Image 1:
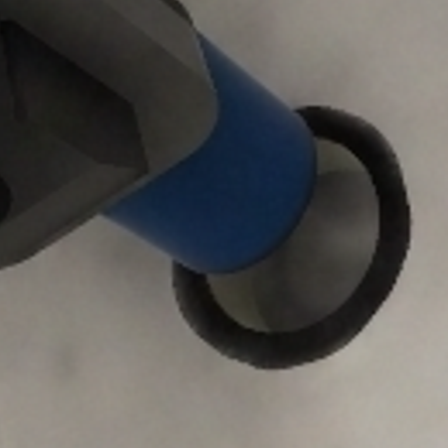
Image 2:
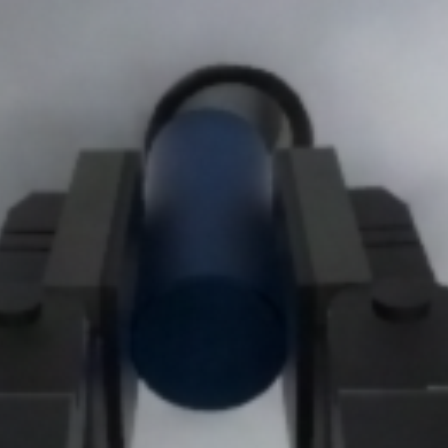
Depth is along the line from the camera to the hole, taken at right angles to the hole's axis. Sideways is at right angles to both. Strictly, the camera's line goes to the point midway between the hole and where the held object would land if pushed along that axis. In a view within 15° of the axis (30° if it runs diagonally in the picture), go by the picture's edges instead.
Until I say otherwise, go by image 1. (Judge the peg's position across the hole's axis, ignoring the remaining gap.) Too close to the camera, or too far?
Too far.
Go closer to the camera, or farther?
Closer.
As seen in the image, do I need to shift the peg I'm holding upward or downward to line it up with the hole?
downward
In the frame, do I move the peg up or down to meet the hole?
down
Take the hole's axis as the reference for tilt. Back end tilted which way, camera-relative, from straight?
Away from the camera.
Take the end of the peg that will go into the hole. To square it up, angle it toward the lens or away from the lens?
Away from the lens
